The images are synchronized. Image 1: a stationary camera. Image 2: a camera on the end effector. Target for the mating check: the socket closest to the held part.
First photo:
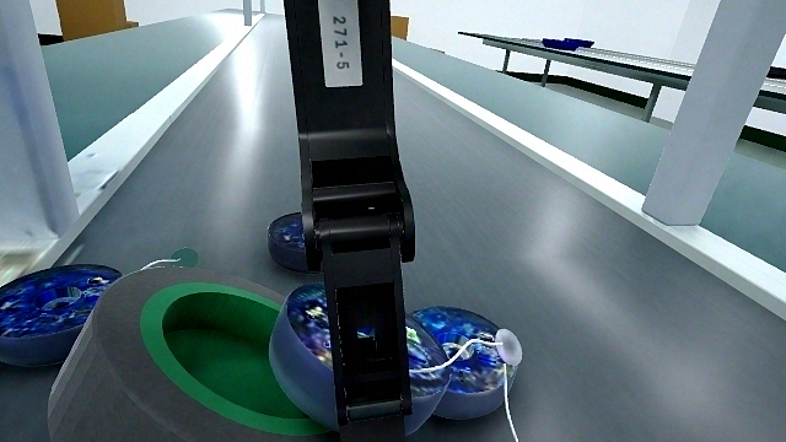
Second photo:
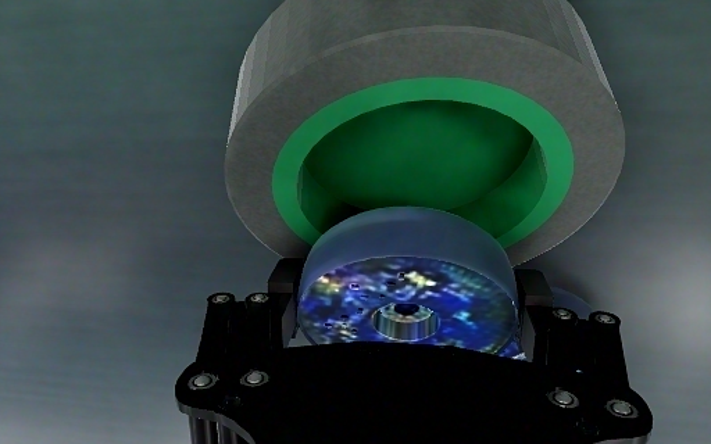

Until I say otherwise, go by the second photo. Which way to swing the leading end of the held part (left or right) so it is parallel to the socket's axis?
Left
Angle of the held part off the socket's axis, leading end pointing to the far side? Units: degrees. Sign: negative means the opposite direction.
+7
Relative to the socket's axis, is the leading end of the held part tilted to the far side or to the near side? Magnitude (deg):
7 degrees to the far side
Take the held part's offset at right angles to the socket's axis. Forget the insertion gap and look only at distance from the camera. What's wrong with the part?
Too far from the camera.
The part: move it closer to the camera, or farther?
Closer
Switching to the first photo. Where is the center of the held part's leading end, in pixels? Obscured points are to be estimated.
(348, 375)
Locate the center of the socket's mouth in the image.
(260, 347)
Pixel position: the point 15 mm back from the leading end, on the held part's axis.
(365, 343)
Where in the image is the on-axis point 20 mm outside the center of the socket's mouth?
(287, 300)
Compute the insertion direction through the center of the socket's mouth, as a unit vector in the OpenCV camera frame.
[-0.52, 0.85, 0.12]
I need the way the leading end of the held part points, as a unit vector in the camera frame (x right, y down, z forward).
[-0.43, 0.87, 0.23]
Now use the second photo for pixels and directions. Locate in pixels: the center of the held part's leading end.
(407, 270)
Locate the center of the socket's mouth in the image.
(420, 193)
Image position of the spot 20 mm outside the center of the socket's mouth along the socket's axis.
(426, 255)
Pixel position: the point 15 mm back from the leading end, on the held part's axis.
(406, 310)
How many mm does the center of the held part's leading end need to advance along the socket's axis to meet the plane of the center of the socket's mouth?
4 mm
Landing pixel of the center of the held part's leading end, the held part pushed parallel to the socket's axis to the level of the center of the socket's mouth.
(406, 259)
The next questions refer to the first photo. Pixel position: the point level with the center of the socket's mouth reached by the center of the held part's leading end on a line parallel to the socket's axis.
(342, 385)
